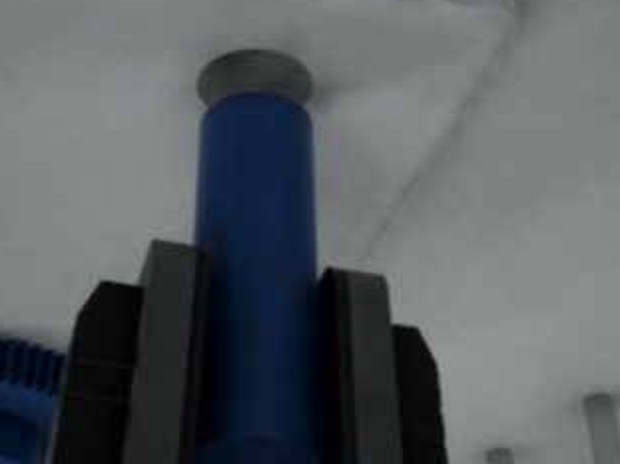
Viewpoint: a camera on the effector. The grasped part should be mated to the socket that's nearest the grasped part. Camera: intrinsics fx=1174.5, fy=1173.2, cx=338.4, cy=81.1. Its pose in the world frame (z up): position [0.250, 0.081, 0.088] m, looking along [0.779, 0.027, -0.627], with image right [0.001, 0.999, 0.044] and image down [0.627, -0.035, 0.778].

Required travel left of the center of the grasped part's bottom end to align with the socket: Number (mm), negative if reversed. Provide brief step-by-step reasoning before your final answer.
Leading end at [256, 127], socket at [255, 87]
Gap along the axis ≈ 8.6 mm
Pushed straight in, it lands at [256, 79]
Its miss has a component of 1.1 px right
Scale that way ≈ 6.89 px/mm
Offset = 1.1 / 6.89 = 0.2 mm
Answer: 0.2
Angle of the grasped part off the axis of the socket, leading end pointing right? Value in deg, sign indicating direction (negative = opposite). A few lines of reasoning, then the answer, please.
Leading end at [256, 127]
30 mm back along its center line: [253, 311]
If it were straight, that would be at [256, 320]
The difference has a component of 3.1 px left
At about 8.11 px/mm, that's 3.1 / 8.11 = 0.4 mm
Its tail end leans asin(0.4 / 30) = 1° that way, so its leading end points right
Answer: 1
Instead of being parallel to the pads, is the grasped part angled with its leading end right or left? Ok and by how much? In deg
Left, 1°
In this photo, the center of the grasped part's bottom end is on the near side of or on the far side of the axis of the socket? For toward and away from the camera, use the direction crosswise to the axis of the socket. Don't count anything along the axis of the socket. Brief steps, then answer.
Leading end at [256, 127], socket at [255, 87]
Gap along the axis ≈ 8.6 mm
Pushed straight in, it lands at [256, 79]
Its miss has a component of 7.5 px to the near side
Scale that way ≈ 4.3 px/mm
Offset = 7.5 / 4.3 = 1.7 mm
Answer: Near side
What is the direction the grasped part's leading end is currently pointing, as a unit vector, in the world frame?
[0.07, 0.01, -1.00]
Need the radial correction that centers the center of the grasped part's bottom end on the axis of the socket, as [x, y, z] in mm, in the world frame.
[1.7, -0.3, 0.0]
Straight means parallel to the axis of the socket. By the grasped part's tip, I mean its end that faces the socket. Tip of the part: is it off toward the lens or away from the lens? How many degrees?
Away from the lens, 4°
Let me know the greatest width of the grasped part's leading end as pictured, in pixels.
114 px
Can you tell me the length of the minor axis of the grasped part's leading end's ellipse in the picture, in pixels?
74 px
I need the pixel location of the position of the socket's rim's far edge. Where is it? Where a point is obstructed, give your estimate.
[255, 122]
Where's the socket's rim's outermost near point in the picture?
[255, 49]
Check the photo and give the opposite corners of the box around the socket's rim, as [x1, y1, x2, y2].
[198, 49, 313, 121]
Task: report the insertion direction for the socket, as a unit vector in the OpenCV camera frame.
[-0.04, -0.78, 0.63]
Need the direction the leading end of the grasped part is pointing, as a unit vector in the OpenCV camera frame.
[-0.04, -0.73, 0.68]
